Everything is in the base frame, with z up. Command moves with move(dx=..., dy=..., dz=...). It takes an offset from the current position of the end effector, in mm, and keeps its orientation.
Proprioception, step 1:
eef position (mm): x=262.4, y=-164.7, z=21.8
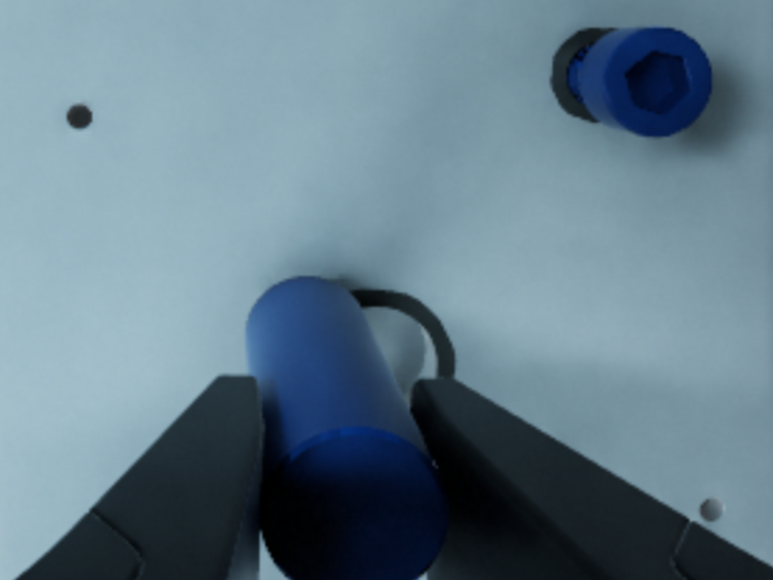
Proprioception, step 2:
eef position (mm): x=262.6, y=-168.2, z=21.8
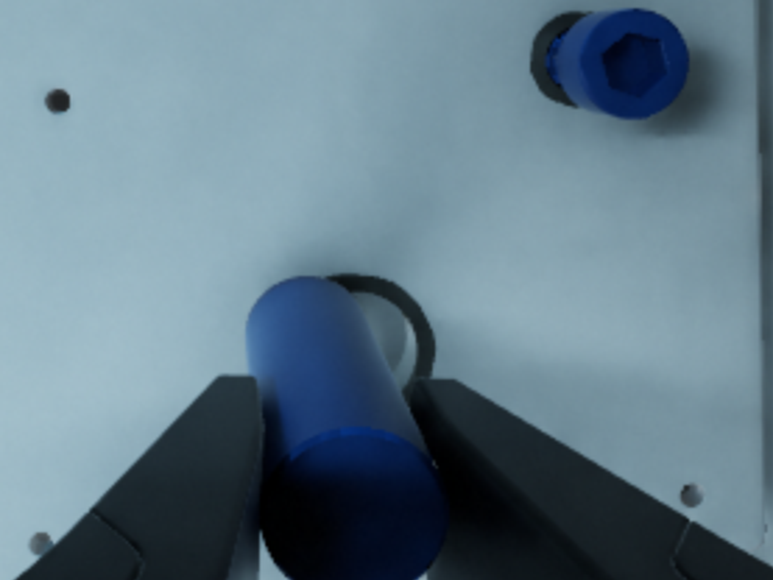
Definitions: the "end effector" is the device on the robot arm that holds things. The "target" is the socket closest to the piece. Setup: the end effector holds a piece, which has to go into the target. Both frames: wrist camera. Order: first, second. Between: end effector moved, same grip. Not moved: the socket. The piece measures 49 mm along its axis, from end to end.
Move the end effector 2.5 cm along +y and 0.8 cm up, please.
move(dx=0.0, dy=25.0, dz=8.0)
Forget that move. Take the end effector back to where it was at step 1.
move(dx=-0.2, dy=3.5, dz=0.0)
